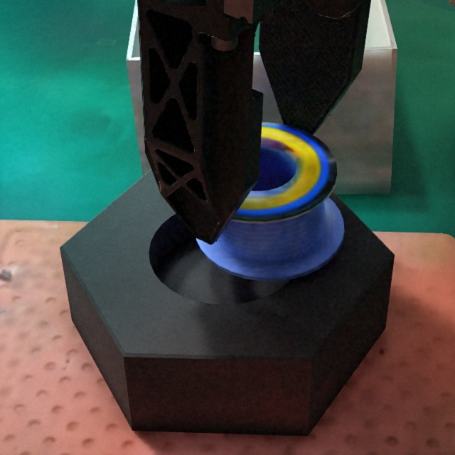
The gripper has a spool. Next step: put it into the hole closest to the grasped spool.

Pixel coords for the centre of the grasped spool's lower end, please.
(269, 229)
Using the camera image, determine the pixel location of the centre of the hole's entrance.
(225, 249)
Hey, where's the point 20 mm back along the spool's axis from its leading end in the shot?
(268, 173)
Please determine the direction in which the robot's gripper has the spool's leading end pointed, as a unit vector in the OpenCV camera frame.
[0.04, 0.77, 0.64]
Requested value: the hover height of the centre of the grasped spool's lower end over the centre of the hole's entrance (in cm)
0.2 cm
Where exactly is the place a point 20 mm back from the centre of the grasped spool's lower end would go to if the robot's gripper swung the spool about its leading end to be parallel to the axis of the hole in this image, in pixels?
(270, 173)
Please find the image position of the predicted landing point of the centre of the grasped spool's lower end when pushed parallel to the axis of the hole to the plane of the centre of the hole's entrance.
(269, 233)
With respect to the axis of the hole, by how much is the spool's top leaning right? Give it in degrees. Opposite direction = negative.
-1.1
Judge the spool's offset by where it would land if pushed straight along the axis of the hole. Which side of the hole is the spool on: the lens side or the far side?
the far side
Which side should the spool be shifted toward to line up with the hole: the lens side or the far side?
the lens side
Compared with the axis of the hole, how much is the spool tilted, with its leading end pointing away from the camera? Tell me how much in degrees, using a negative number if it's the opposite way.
-0.3
